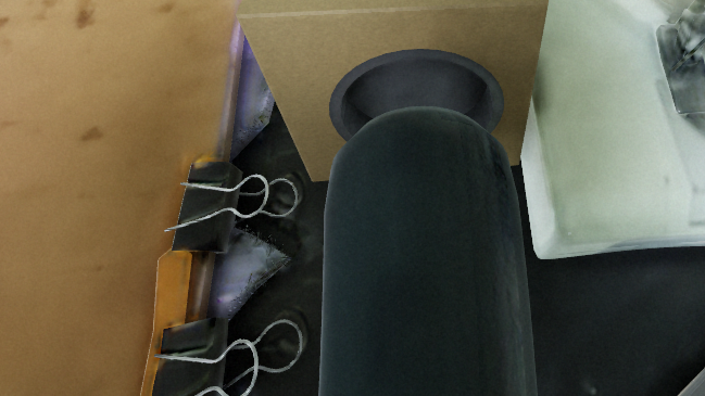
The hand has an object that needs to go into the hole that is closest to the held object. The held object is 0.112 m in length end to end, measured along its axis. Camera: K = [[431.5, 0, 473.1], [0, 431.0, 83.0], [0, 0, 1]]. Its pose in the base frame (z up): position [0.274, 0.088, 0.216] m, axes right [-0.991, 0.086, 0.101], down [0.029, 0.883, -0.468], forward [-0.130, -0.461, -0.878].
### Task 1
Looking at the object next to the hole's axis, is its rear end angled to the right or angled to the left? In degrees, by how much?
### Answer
Left, 1°
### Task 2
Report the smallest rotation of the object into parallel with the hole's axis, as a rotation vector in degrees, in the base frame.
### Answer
[0, 0, 1]
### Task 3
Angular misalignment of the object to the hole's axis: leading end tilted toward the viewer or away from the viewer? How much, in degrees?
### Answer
0°
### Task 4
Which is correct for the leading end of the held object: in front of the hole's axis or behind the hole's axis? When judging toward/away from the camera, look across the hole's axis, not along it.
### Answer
In front
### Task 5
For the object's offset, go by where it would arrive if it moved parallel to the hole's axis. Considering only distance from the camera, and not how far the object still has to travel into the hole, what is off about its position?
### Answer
It is too close to the camera
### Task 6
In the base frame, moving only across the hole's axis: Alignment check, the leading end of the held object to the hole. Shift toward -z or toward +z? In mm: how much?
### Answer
-z, 6.1 mm
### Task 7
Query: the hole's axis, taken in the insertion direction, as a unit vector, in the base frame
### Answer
[0.00, -0.96, -0.28]
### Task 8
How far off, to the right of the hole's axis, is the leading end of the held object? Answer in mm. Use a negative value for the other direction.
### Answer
0.4
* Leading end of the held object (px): (421, 146)
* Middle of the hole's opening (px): (418, 113)
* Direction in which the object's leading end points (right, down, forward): [-0.10, -0.72, 0.69]
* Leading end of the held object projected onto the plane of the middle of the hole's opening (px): (419, 101)
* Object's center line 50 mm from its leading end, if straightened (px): (427, 325)
